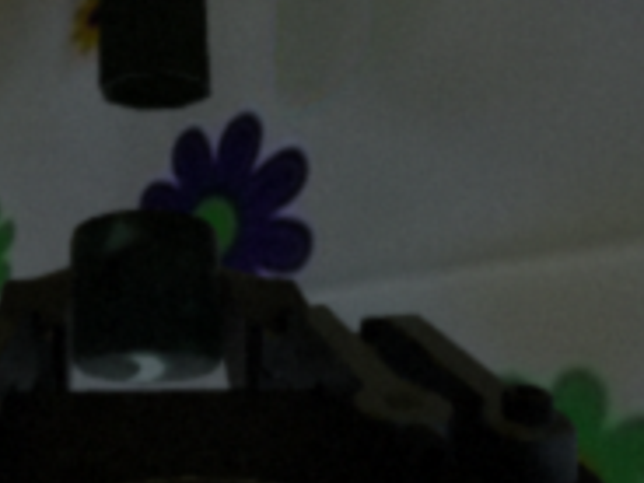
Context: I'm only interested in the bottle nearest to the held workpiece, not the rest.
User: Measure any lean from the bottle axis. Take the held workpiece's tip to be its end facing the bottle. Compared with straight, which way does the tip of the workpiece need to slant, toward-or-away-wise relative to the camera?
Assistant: Toward the camera
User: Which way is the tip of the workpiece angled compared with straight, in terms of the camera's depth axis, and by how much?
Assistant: Away from the camera, 6.9°
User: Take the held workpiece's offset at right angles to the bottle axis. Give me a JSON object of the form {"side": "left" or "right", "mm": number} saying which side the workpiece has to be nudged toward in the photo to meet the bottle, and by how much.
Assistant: {"side": "right", "mm": 3.3}
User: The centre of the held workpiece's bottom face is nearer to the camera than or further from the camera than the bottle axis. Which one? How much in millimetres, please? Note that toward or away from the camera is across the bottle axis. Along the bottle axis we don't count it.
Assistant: Can't tell exactly from this view: somewhere between 4.0 mm nearer and 7.0 mm further. I'd look again from closer, or from another side.
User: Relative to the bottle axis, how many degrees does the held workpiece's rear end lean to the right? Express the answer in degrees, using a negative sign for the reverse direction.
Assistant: 0.4
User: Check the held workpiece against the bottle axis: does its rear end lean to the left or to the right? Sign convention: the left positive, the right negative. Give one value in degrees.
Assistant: -0.4
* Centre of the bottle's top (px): (156, 92)
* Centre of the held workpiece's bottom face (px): (144, 230)
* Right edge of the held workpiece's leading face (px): (216, 229)
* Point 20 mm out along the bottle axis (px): (158, 179)
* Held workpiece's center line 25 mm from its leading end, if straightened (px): (146, 352)
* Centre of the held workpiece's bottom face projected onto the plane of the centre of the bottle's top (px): (141, 97)
